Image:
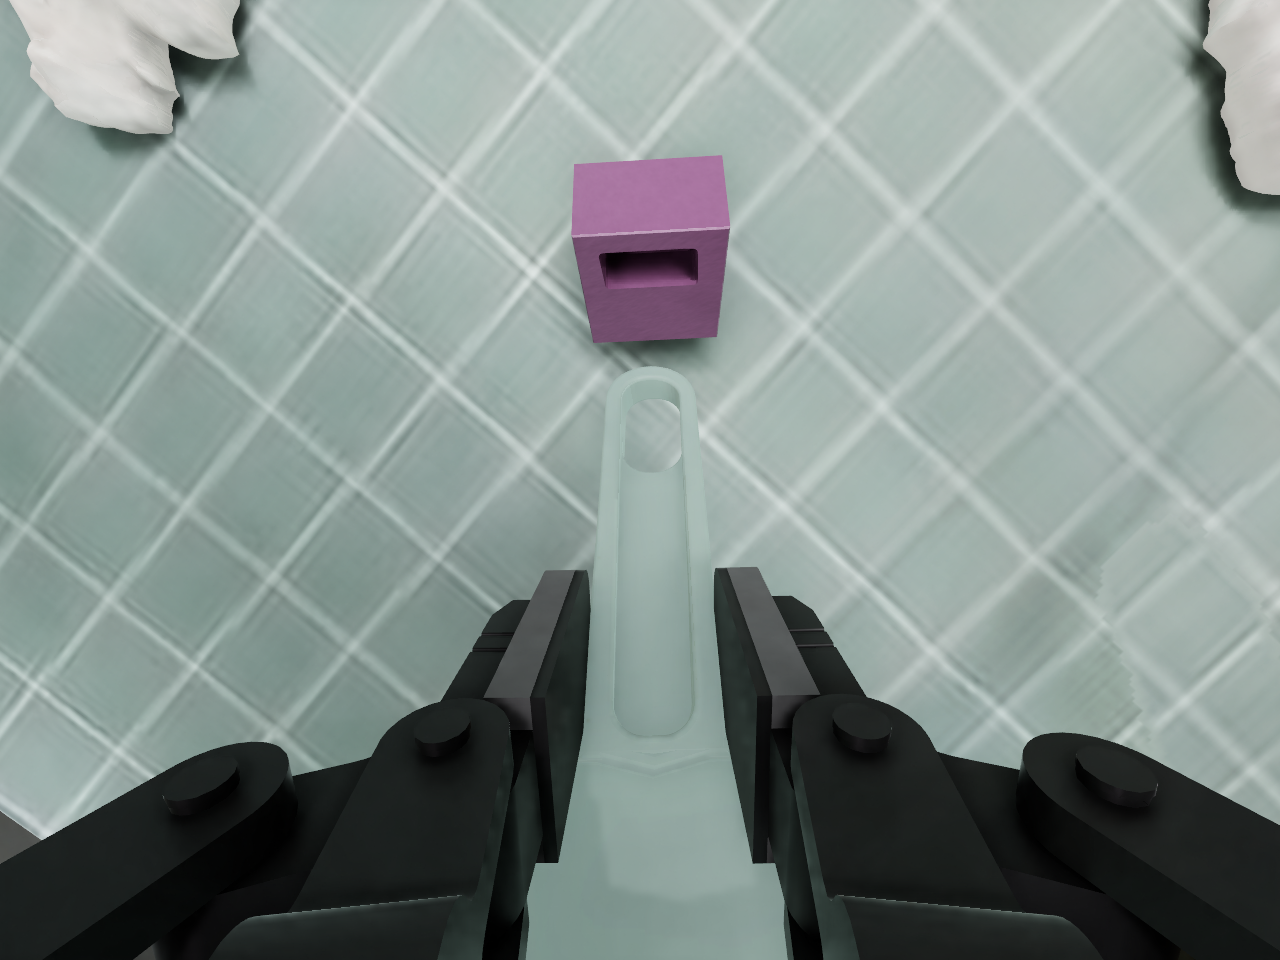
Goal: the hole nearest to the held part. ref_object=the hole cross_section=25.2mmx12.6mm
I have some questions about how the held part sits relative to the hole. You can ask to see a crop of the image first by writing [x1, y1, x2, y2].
[240, 200, 870, 830]
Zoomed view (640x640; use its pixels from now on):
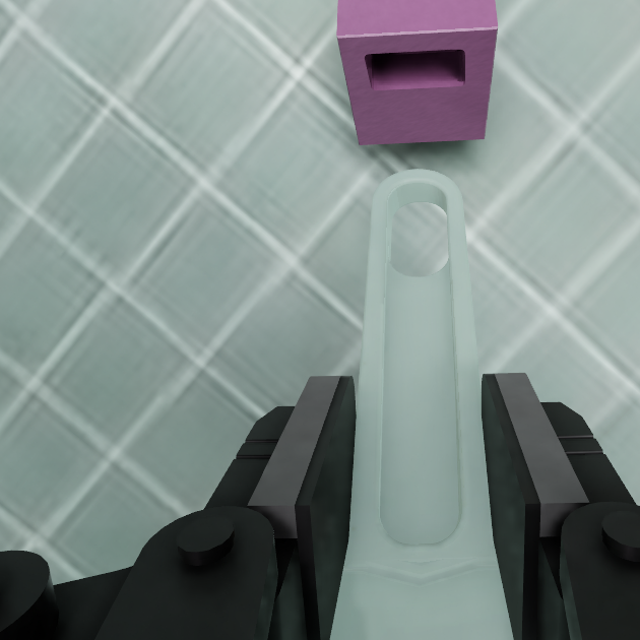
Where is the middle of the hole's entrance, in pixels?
[416, 70]
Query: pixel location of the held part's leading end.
[419, 178]
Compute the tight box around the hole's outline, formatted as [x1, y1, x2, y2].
[364, 48, 466, 90]
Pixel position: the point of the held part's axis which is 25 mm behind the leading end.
[419, 264]
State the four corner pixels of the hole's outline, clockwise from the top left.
[364, 54], [466, 48], [464, 86], [369, 90]
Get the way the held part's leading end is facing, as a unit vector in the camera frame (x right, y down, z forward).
[0.01, -0.83, 0.56]
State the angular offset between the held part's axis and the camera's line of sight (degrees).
46
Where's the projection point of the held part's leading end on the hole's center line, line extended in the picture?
[419, 172]
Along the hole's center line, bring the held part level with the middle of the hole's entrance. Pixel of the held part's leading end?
[415, 78]
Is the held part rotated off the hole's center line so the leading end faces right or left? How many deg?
1 deg right
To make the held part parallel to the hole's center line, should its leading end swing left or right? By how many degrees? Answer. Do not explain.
1 deg left
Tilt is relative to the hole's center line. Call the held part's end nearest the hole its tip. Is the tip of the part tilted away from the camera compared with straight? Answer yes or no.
yes
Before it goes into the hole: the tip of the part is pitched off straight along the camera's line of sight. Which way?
Away from the lens
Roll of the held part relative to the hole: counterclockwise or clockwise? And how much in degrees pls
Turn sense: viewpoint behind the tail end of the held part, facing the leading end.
1 deg clockwise
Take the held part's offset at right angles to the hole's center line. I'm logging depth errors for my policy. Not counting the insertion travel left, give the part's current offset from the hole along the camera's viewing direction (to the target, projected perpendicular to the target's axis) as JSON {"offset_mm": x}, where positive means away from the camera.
{"offset_mm": 2.6}
